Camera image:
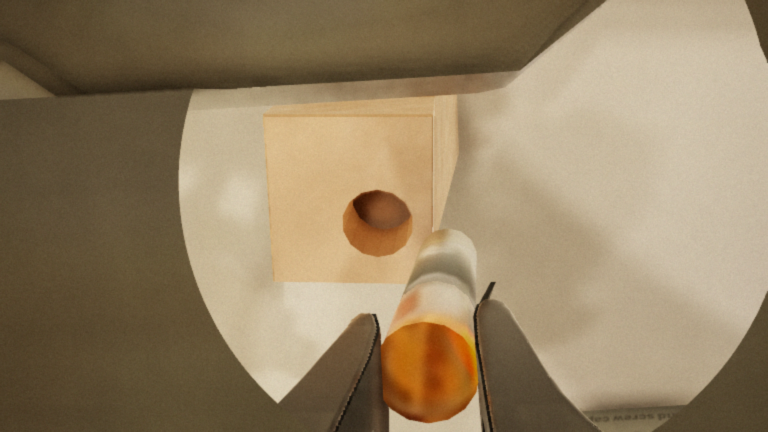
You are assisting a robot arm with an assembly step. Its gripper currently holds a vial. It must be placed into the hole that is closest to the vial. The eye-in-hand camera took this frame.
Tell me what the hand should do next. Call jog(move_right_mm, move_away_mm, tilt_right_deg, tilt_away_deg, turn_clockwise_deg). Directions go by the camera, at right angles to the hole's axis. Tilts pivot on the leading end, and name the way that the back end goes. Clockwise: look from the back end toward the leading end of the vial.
jog(-18.6, -5.0, 4, 8, 0)
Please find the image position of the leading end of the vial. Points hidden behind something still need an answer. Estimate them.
(447, 256)
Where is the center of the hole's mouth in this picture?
(377, 223)
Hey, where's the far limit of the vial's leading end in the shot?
(443, 284)
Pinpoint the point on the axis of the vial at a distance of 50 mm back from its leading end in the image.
(436, 314)
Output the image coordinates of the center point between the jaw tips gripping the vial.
(431, 336)
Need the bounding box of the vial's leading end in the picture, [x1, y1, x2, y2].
[419, 227, 476, 284]
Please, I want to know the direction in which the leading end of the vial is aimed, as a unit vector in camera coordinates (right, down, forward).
[0.12, -0.17, 0.98]
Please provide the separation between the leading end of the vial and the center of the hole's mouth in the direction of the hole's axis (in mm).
4 mm
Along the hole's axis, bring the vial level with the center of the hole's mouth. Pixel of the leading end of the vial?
(447, 250)
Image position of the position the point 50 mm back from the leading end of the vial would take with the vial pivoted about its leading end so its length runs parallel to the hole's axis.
(448, 351)
